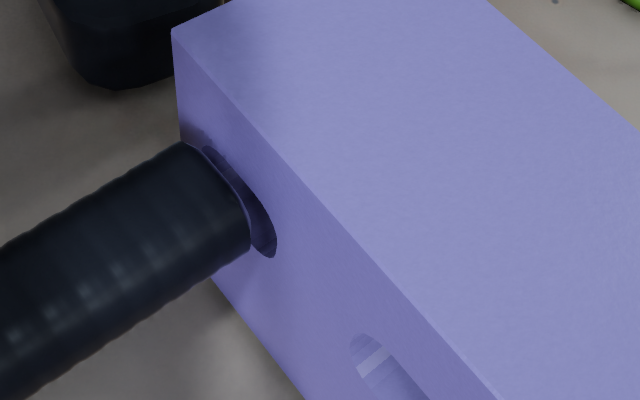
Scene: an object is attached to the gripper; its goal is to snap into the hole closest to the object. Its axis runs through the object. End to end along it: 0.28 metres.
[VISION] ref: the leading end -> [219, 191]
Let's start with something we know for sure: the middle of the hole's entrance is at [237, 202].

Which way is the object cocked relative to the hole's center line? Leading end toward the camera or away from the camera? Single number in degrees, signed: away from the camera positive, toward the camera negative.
-1
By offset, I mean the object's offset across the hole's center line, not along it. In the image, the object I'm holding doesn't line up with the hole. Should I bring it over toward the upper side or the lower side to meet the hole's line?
lower
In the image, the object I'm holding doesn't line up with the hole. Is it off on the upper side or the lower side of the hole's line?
upper
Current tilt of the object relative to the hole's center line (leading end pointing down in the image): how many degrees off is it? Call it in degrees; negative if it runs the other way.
-1
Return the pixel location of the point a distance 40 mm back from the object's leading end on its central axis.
[62, 291]
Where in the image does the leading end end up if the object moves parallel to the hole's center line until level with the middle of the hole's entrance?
[229, 185]
